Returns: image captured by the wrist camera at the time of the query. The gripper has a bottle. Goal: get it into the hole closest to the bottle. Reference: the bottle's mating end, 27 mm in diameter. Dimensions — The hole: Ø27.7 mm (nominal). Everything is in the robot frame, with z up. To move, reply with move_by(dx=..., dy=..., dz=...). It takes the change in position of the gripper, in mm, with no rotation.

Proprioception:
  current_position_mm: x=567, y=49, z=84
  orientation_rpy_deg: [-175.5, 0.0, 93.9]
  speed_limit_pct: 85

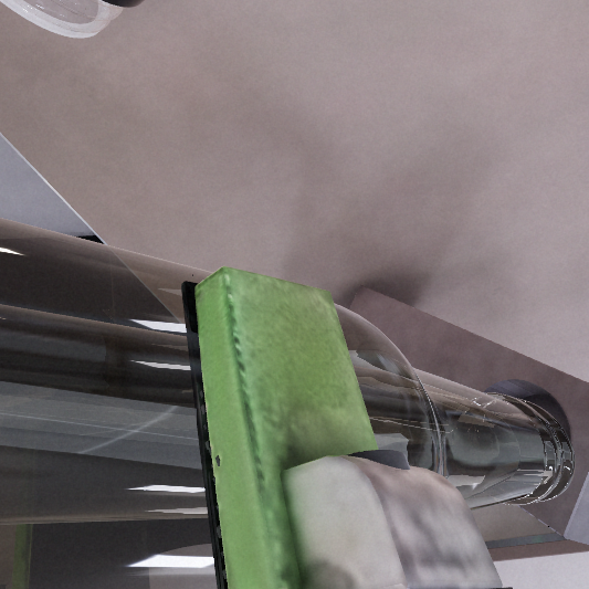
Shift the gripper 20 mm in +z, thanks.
move_by(dx=0, dy=0, dz=20)
